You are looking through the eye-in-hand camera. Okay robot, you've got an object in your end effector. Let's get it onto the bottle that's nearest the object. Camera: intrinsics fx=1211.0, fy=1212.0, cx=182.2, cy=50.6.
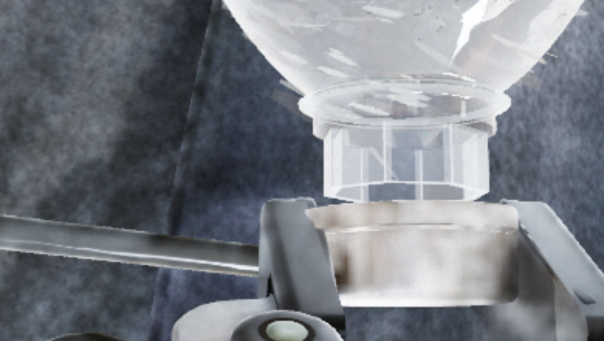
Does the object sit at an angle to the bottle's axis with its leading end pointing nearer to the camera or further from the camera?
Nearer
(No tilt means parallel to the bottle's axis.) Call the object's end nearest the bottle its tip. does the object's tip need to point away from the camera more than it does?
yes
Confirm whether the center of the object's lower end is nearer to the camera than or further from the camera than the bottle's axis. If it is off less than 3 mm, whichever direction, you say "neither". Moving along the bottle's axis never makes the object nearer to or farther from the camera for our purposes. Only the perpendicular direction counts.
Nearer
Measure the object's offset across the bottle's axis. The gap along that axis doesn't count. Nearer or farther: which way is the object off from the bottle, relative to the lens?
Nearer
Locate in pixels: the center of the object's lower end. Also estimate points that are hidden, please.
(407, 212)
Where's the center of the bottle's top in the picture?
(404, 193)
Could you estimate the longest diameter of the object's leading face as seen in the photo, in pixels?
216
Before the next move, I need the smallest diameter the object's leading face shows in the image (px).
23
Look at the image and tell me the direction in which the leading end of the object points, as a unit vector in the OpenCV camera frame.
[0.00, -0.97, 0.24]
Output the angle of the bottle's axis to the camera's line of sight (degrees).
82
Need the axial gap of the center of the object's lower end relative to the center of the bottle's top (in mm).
4
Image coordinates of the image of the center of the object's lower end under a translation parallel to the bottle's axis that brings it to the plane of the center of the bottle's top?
(406, 186)
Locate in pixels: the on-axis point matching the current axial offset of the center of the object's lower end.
(405, 218)
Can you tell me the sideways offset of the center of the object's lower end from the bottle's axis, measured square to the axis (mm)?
7
